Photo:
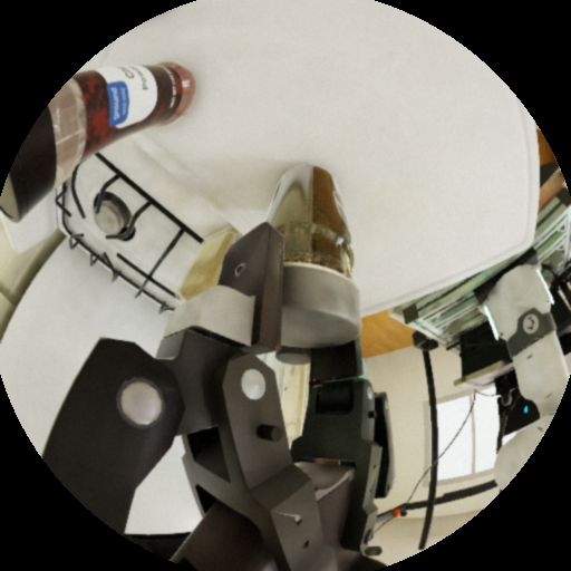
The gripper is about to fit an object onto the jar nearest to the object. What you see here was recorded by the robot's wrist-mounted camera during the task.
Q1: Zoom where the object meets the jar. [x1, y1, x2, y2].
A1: [190, 190, 390, 390]
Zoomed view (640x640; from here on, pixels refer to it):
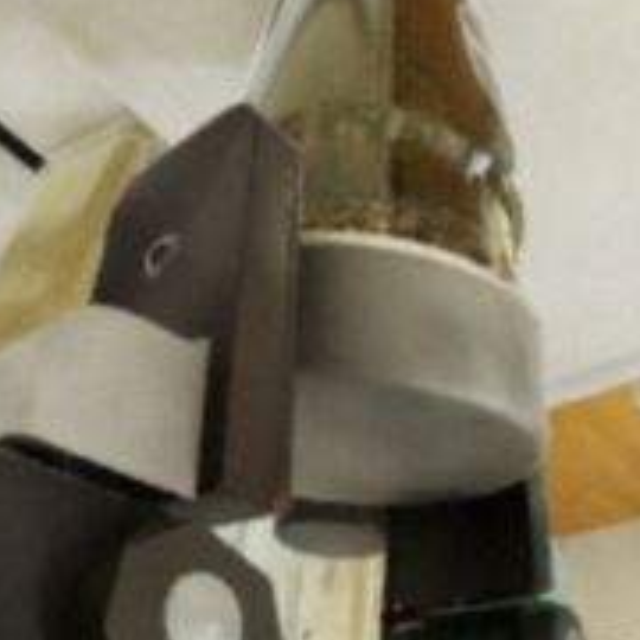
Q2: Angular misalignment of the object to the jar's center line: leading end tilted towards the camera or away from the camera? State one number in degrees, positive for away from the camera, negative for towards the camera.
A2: -10
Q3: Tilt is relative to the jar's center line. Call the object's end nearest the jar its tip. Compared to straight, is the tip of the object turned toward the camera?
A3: Yes
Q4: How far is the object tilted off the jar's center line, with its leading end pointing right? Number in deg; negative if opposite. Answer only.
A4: 0
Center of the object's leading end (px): (348, 346)
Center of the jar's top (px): (358, 312)
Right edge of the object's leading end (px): (538, 362)
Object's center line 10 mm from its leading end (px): (340, 427)
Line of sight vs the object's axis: 64 deg
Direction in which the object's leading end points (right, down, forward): [0.11, -0.86, 0.49]
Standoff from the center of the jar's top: 6 mm
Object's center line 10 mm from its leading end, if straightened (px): (341, 421)
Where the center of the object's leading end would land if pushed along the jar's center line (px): (351, 308)
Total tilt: 10 deg
